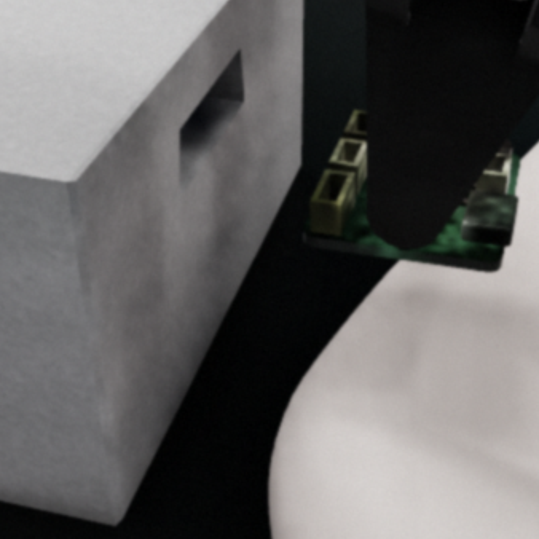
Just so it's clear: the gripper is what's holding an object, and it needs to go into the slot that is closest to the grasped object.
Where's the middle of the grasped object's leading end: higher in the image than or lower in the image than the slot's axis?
Lower
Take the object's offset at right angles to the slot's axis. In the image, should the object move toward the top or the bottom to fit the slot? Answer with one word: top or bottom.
top
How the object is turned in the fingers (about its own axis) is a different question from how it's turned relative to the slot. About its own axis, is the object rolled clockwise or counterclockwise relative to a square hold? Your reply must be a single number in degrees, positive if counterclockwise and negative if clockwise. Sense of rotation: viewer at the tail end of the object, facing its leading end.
1
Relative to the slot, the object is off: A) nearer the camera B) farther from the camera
A
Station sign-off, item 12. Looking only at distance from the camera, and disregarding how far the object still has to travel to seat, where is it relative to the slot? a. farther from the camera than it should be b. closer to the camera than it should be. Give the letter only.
b
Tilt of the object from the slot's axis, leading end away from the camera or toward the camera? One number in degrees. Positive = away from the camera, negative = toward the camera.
2
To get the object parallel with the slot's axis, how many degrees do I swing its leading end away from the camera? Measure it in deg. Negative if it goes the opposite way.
-2
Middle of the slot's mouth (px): [213, 116]
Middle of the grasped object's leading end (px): [326, 170]
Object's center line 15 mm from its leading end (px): [446, 186]
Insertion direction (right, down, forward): [-0.97, -0.15, 0.17]
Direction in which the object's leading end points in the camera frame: [-0.97, -0.13, 0.20]
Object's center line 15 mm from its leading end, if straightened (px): [446, 188]
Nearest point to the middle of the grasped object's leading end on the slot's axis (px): [354, 137]
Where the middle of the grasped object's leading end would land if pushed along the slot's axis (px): [166, 146]
